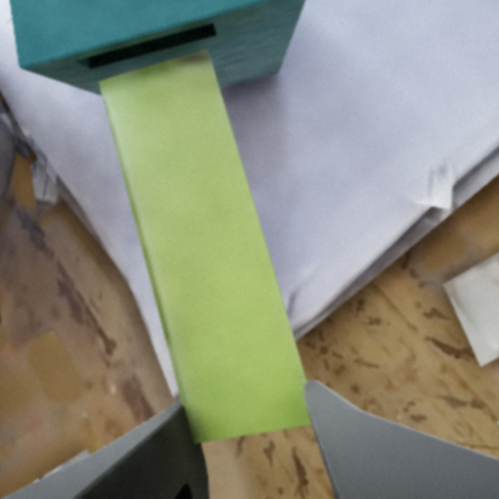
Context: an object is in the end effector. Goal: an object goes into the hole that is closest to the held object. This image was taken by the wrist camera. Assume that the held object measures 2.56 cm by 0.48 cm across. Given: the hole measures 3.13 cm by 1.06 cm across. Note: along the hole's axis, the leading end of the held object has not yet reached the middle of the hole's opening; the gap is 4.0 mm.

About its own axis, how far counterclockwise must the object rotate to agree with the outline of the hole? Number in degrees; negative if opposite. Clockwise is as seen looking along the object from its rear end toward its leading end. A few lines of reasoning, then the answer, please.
Across its leading end, its midline runs from [100, 81] to [208, 50]
Matched to the hole, that would run from [101, 81] to [207, 49]
So it's rolled about 2° clockwise
=> 2
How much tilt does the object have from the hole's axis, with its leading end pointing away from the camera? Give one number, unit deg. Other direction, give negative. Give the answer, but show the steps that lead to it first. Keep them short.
Leading end at [153, 66]
50 mm back along its center line: [216, 293]
If it were straight, that would be at [207, 306]
The difference has a component of 8.9 px farther from the camera
At about 1.51 px/mm, that's 8.9 / 1.51 = 5.9 mm
Its rear end leans asin(5.9 / 50) = 7° that way, so its leading end points closer to the camera
=> -7
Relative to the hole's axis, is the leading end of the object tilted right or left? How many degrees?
3° left
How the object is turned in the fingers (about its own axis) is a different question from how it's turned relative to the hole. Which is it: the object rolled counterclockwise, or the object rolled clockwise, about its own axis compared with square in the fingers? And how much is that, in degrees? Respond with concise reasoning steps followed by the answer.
Across its leading end, its midline runs from [100, 81] to [208, 50]
Square in the fingers, that would run from [101, 81] to [207, 49]
So it's rolled about 2° clockwise
=> 2° clockwise
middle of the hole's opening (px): [147, 47]
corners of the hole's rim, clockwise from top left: [73, 61], [213, 22], [217, 35], [90, 69]
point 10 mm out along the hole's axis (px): [156, 90]
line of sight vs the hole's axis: 75°
